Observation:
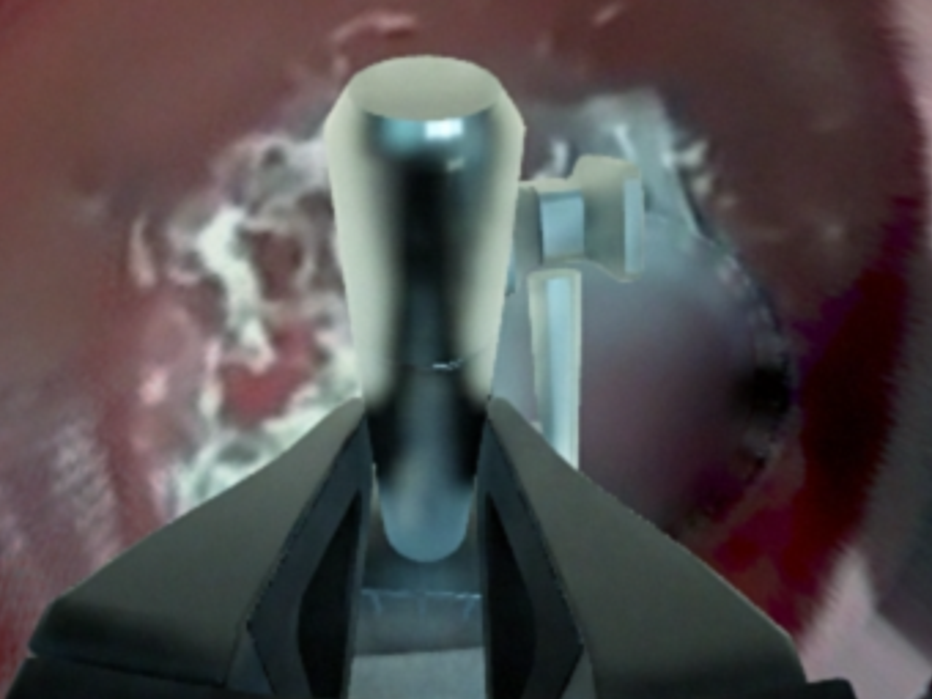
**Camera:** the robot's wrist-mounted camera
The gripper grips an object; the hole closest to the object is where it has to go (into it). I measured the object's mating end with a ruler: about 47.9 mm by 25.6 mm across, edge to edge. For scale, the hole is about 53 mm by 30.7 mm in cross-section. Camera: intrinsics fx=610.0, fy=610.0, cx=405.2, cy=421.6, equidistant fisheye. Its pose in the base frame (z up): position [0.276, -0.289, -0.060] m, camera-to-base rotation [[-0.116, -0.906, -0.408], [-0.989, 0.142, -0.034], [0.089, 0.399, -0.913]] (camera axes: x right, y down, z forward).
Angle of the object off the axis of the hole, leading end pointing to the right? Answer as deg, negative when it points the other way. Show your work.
Leading end at (425, 576)
50 mm back along its center line: (425, 500)
If it were straight, that would be at (431, 486)
The difference has a component of 4.0 px to the left
At about 4.94 px/mm, that's 4.0 / 4.94 = 0.8 mm
Its back end leans asin(0.8 / 50) = 1° that way, so its leading end points to the right
=> 1
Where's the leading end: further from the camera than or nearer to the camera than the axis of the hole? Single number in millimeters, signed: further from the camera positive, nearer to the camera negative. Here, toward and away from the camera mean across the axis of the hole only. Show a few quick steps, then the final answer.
Leading end at (425, 576), hole at (435, 603)
Gap along the axis ≈ 22.0 mm
Pushed straight in, it lands at (423, 602)
Its miss has a component of 0.8 px further from the camera
Scale that way ≈ 3.04 px/mm
Offset = 0.8 / 3.04 = 0.3 mm
=> 0.3
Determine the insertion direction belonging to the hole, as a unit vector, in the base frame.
[-0.86, 0.05, -0.51]
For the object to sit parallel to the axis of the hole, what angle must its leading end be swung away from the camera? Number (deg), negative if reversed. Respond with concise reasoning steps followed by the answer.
Leading end at (425, 576)
50 mm back along its center line: (425, 500)
If it were straight, that would be at (431, 486)
The difference has a component of 13.3 px nearer to the camera
At about 4.31 px/mm, that's 13.3 / 4.31 = 3.1 mm
Its back end leans asin(3.1 / 50) = 4° that way, so its leading end points further from the camera
=> -4
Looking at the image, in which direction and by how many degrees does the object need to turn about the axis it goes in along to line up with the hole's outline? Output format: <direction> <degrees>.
counterclockwise 9
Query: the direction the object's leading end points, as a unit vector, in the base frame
[-0.83, 0.02, -0.55]
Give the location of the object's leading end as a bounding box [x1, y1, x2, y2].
[336, 529, 510, 623]
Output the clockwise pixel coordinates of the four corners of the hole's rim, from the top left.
(347, 563), (512, 551), (526, 642), (350, 657)
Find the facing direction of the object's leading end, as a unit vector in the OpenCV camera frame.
[0.03, 0.54, 0.84]
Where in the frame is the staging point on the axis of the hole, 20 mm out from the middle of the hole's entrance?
(438, 580)
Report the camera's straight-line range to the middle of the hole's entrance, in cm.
19.0 cm
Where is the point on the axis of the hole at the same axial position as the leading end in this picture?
(438, 578)
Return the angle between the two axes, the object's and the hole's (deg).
4
